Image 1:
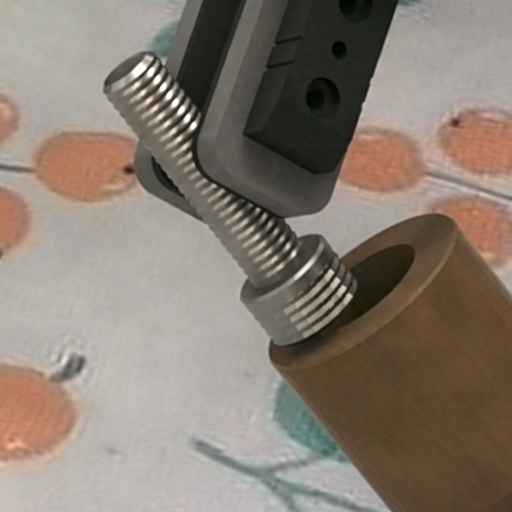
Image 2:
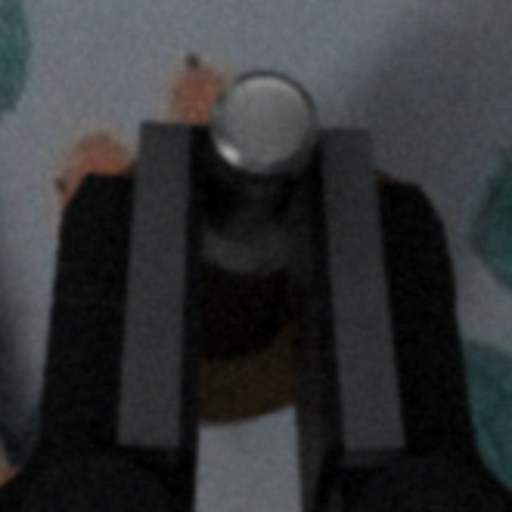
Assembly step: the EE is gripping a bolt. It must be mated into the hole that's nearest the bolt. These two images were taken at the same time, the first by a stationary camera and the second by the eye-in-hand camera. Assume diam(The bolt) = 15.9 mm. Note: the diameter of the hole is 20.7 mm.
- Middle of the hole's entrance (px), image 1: [360, 288]
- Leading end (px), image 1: [318, 315]
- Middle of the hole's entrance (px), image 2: [217, 277]
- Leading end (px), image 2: [238, 218]
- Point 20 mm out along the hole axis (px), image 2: [226, 253]
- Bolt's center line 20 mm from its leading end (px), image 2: [246, 185]
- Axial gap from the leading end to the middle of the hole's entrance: 1 mm
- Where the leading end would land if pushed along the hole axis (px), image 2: [237, 220]
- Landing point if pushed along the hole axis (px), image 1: [324, 322]
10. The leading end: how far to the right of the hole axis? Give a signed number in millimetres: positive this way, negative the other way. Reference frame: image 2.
2
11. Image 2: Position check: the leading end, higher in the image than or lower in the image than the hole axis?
Higher
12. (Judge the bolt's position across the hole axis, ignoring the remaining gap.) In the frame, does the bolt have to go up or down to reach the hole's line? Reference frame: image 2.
It has to go down in the frame.
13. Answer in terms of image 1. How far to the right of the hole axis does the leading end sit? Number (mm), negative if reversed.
-7
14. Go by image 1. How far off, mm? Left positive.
7 mm
